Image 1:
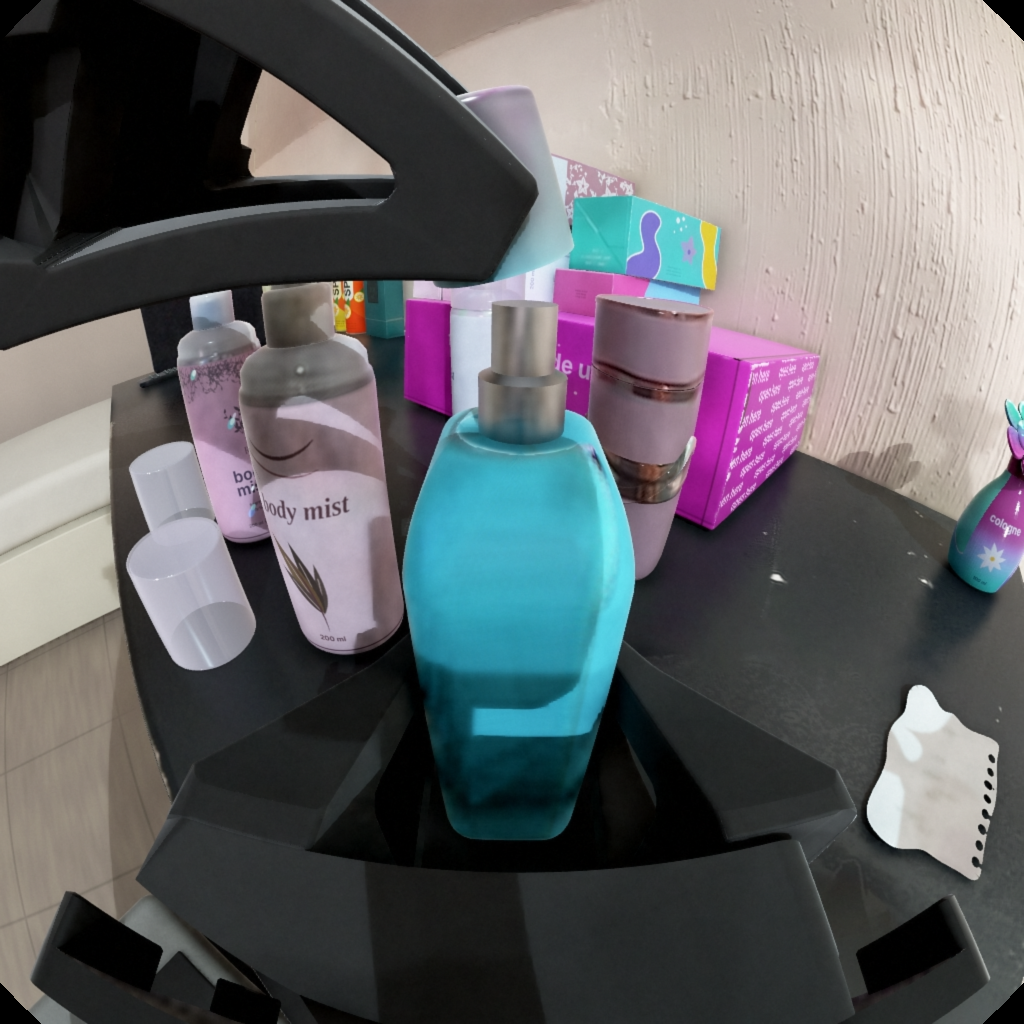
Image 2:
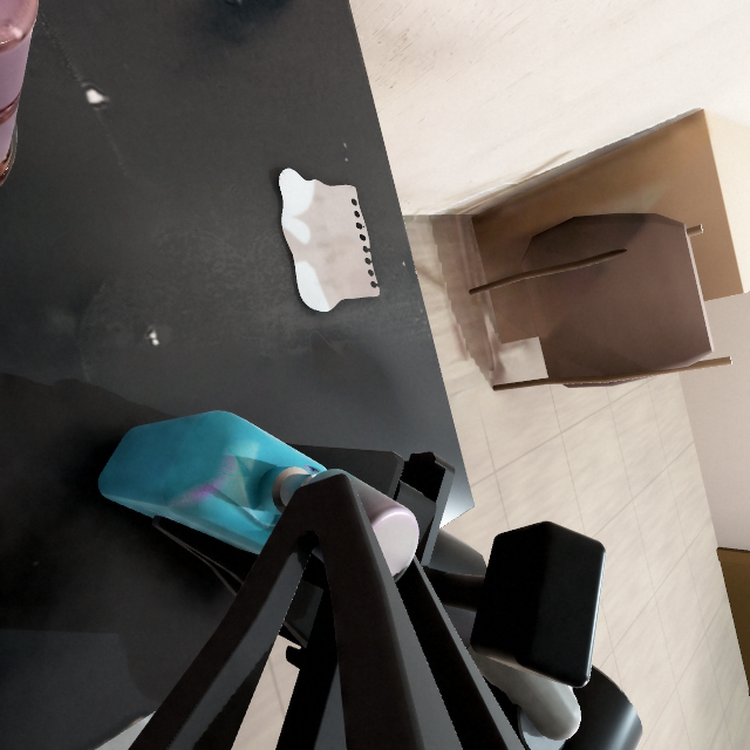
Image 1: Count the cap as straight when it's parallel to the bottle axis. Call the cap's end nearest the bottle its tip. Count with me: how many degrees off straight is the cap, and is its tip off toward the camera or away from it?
13 degrees, away from the camera.

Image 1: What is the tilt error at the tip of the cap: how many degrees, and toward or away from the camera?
13° away from the camera

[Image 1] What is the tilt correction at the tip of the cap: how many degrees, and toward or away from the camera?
13° toward the camera

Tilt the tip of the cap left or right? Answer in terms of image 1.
Left

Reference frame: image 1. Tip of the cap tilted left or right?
Right

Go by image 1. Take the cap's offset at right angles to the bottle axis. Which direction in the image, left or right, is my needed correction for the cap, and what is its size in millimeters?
Right, 3 mm
